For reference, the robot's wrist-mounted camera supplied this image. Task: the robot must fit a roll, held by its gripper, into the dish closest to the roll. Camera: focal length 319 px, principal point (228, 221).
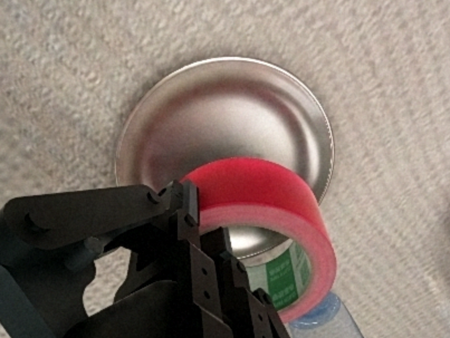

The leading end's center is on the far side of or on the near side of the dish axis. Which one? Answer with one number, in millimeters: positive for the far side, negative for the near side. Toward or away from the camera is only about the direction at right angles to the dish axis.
29

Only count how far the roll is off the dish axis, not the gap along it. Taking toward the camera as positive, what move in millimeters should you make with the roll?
29 mm

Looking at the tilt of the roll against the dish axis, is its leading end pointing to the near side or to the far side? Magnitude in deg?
2° to the near side

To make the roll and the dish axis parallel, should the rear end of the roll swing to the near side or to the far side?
Near side

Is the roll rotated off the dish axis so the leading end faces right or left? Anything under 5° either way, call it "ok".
Right

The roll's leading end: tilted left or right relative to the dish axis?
Right
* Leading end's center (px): (241, 227)
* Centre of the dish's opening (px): (229, 178)
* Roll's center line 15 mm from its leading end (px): (241, 243)
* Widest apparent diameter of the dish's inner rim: 214 px
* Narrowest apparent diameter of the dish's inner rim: 194 px
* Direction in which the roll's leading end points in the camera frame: [0.01, -0.63, 0.78]
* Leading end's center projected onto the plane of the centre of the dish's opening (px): (237, 216)
